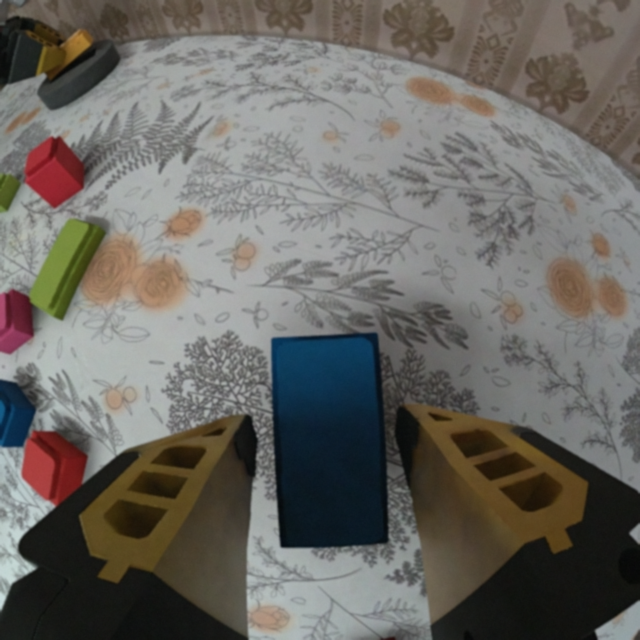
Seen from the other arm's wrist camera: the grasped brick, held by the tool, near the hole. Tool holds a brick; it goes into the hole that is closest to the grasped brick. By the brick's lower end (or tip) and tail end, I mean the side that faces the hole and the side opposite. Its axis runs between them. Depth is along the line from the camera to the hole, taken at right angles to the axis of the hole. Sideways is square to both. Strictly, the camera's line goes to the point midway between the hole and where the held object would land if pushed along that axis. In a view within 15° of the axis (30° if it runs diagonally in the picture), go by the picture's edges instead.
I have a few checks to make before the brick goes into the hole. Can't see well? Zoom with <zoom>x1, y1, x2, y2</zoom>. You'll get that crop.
<zoom>30, 10, 130, 110</zoom>
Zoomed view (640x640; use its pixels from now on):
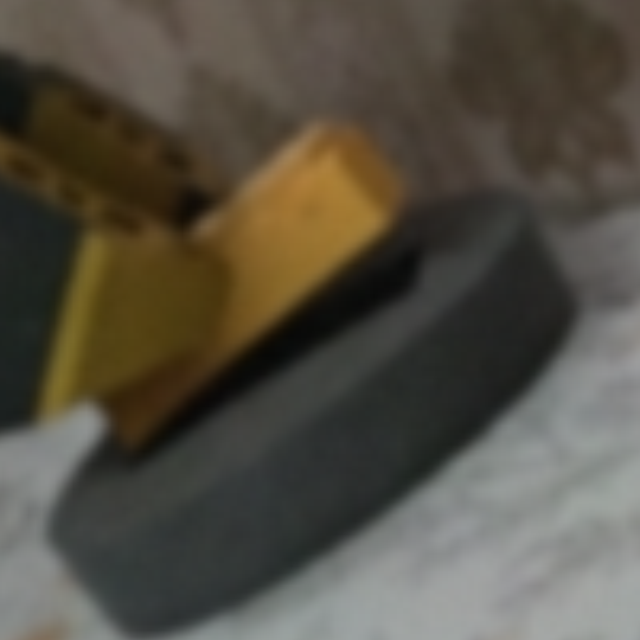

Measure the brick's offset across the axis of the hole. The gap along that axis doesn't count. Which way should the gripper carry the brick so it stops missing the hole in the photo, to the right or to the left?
It should carry it to the left.

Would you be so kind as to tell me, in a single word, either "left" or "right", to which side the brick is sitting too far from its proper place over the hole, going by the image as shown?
right

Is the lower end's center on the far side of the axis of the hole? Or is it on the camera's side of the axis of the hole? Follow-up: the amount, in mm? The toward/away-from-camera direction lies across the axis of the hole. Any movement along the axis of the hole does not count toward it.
Unclear from this view: somewhere between 7 mm to the camera's side and 16 mm to the far side. A closer look or another angle would help.
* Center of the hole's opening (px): (275, 352)
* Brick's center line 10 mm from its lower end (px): (238, 280)
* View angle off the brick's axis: 83 degrees
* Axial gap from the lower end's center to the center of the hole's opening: 7 mm
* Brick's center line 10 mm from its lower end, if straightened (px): (246, 275)
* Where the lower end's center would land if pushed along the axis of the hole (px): (284, 339)
